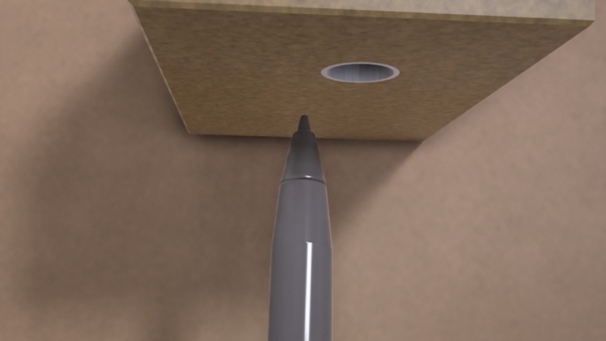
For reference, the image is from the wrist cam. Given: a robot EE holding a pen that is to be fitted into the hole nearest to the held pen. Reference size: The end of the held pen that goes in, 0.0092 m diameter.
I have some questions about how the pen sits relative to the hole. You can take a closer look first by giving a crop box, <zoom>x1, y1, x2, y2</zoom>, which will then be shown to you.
<zoom>180, 0, 510, 330</zoom>
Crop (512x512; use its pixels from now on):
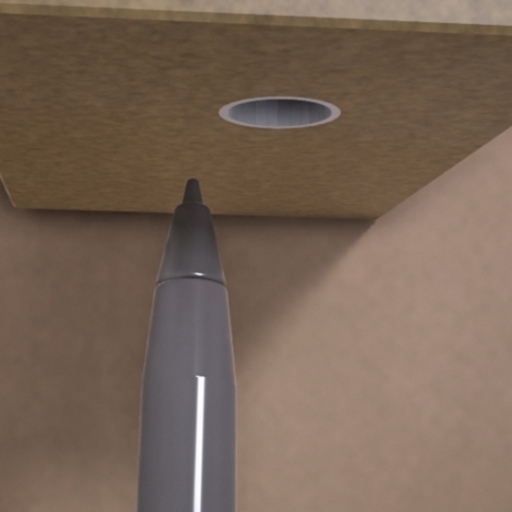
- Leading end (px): [193, 178]
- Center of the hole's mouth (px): [279, 113]
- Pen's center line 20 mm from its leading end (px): [189, 367]
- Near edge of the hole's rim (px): [281, 98]
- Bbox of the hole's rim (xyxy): [227, 98, 332, 126]
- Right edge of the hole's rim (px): [332, 113]
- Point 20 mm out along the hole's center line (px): [277, 315]
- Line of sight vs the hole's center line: 75°
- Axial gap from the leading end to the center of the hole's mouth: 5.6 mm
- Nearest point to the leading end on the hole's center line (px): [278, 168]
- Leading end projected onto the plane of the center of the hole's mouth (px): [194, 125]
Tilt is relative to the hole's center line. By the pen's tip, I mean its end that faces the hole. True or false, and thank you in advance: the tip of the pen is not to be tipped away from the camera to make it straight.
True
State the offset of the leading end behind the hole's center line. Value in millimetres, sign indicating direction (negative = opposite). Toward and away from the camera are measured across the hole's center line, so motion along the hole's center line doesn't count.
+5.0
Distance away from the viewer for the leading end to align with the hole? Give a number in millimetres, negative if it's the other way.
-5.0
